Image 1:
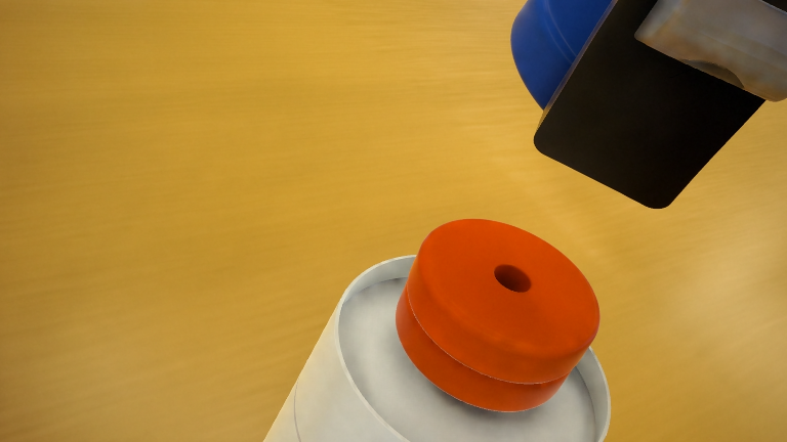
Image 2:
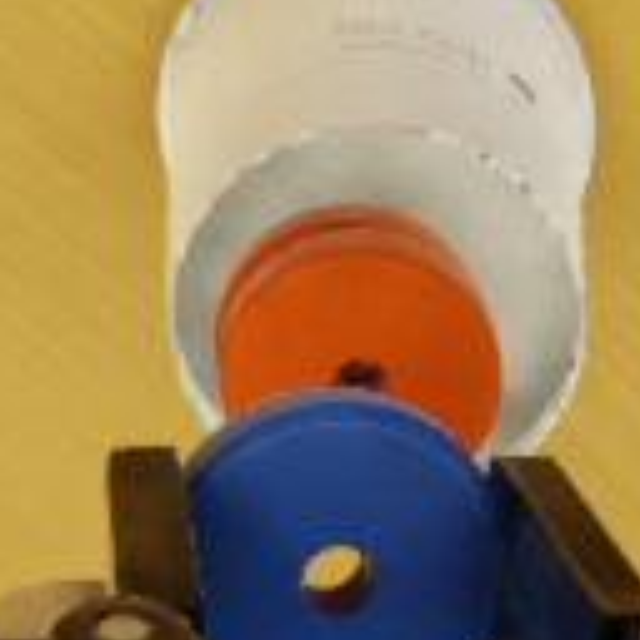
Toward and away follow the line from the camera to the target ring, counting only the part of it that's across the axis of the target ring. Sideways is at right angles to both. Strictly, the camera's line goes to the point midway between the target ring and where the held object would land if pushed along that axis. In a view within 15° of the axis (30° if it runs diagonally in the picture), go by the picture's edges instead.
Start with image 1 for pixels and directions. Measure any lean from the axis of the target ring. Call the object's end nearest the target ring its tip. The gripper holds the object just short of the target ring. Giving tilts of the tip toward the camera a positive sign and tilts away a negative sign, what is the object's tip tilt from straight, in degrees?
-9.1°

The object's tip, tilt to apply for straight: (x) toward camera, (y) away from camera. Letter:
x

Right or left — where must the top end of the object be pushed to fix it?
It must be pushed to the left.

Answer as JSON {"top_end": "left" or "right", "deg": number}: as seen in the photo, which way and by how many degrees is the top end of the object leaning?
{"top_end": "right", "deg": 13.0}

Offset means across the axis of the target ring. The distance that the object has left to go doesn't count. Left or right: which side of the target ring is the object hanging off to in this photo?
left

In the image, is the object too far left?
Yes

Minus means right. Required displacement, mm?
-2 mm

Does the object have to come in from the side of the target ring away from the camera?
Yes

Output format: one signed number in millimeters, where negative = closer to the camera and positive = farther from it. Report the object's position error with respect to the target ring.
3
